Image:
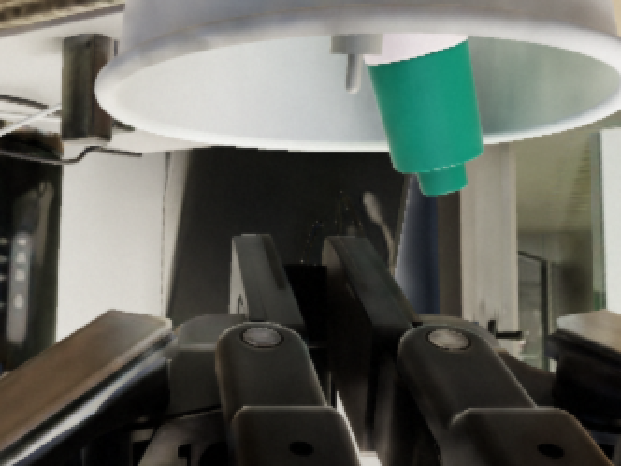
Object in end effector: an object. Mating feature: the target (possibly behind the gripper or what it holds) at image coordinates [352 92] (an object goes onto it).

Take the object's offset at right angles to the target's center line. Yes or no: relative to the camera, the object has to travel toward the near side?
Yes

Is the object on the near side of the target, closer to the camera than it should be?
No

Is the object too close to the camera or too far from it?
Too far

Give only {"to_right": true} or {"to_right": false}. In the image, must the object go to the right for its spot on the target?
{"to_right": true}

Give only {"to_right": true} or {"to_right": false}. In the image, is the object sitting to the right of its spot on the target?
{"to_right": false}

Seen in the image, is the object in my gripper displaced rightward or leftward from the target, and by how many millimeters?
Leftward, 9.9 mm
